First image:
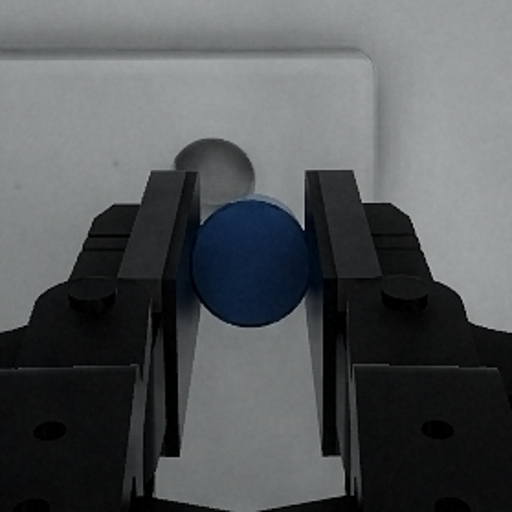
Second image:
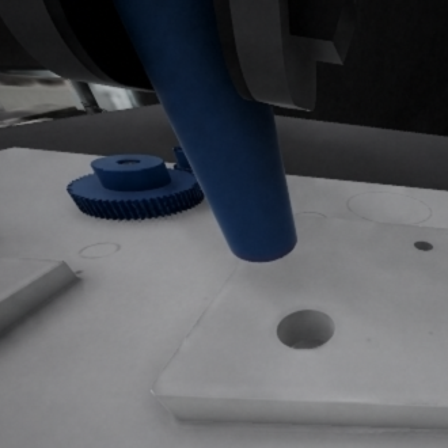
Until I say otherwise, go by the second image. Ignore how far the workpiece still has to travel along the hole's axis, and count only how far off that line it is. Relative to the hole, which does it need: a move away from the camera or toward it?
toward
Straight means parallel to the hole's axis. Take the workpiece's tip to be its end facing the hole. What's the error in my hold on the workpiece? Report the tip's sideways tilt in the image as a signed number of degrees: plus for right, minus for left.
4°
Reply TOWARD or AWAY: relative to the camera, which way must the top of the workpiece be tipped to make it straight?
AWAY
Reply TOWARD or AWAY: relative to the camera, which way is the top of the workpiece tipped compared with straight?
TOWARD
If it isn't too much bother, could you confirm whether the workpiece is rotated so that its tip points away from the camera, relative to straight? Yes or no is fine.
Yes
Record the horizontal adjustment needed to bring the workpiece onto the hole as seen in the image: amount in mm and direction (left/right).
6.8 mm right
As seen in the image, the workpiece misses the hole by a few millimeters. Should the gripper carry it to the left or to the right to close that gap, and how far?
To the right, 6.8 mm
